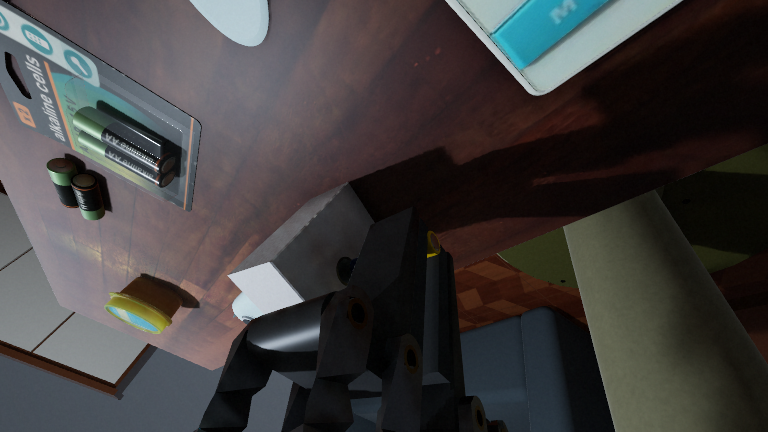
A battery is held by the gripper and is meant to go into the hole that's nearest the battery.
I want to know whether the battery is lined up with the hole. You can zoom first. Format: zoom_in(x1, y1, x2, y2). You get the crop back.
zoom_in(300, 230, 400, 330)
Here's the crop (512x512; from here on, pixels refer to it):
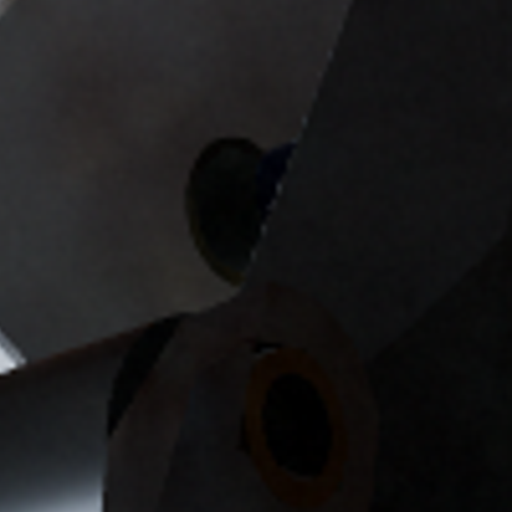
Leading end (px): (277, 203)
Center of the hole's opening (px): (240, 210)
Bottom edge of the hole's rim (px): (252, 271)
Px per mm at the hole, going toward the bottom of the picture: 10.7
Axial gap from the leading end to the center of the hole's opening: 3 mm
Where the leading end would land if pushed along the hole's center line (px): (257, 208)
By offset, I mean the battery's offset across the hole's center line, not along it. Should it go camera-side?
Yes.
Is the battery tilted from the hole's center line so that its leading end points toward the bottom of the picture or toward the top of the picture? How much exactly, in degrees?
4.7 degrees down
